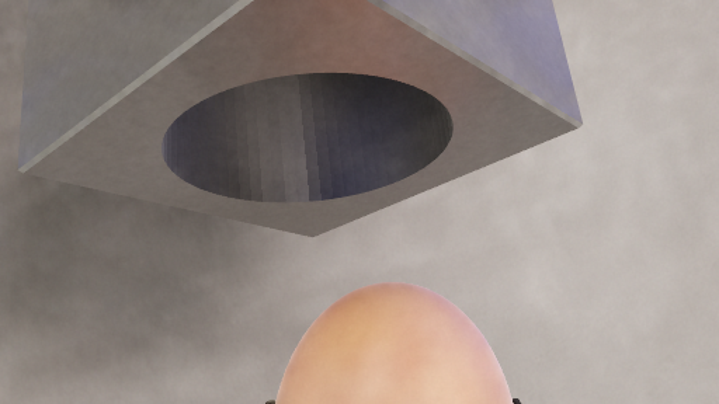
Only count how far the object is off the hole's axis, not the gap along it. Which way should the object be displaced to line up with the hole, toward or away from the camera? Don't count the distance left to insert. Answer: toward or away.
toward
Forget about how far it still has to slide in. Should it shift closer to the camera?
Yes
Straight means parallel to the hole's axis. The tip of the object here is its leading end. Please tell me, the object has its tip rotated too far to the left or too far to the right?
Too far to the right.
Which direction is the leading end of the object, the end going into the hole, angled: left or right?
right
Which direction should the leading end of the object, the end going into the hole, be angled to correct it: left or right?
left
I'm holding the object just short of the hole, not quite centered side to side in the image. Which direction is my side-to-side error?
Rightward.
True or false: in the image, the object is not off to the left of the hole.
True
